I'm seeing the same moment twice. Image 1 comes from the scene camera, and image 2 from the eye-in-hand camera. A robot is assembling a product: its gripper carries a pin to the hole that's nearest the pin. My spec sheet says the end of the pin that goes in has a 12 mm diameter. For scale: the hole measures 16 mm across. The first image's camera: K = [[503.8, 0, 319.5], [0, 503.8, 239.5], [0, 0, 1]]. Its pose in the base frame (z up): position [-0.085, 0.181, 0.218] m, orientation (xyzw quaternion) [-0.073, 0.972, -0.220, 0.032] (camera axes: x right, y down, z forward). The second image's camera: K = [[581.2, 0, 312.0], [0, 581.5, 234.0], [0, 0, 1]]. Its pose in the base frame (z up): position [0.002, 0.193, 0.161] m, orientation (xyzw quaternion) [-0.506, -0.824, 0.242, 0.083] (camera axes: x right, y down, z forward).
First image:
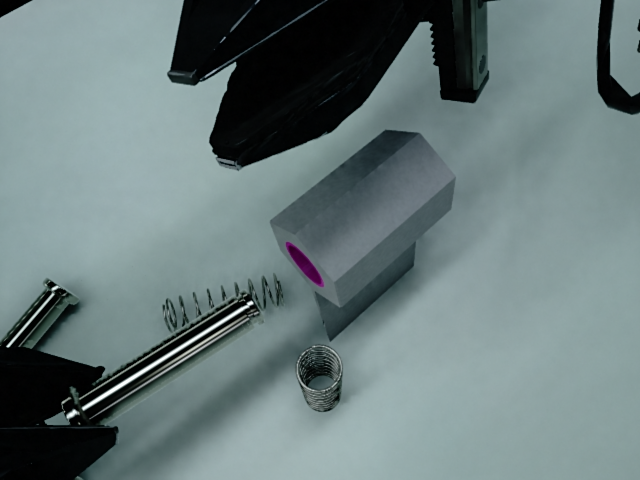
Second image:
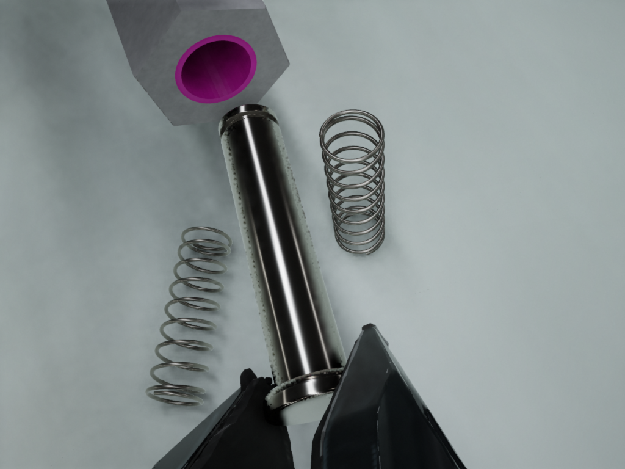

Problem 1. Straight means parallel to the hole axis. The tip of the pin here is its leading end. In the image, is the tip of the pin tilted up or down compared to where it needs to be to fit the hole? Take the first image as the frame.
down
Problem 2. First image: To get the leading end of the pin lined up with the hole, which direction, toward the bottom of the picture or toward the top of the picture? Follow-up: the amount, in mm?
down, 0.3 mm
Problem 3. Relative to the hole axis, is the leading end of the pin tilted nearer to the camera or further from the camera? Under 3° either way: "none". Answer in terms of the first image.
nearer
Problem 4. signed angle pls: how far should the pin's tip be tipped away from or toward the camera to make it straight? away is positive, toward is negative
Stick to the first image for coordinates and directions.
+4°
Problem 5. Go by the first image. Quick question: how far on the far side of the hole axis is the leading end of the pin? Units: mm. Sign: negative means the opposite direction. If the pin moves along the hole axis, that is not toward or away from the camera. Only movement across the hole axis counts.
-3.5
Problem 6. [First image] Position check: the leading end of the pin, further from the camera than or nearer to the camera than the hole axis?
nearer
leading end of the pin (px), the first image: (255, 304)
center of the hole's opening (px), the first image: (304, 264)
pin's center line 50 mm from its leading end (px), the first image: (104, 400)
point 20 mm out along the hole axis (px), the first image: (256, 305)
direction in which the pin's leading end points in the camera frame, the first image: [0.83, -0.52, 0.20]
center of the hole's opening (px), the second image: (216, 71)
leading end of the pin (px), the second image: (247, 123)
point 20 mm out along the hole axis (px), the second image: (246, 134)
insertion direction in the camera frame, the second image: [-0.38, -0.79, 0.48]
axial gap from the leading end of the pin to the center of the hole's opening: 20.4 mm
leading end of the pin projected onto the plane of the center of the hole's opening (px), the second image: (216, 58)
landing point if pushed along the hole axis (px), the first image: (305, 262)
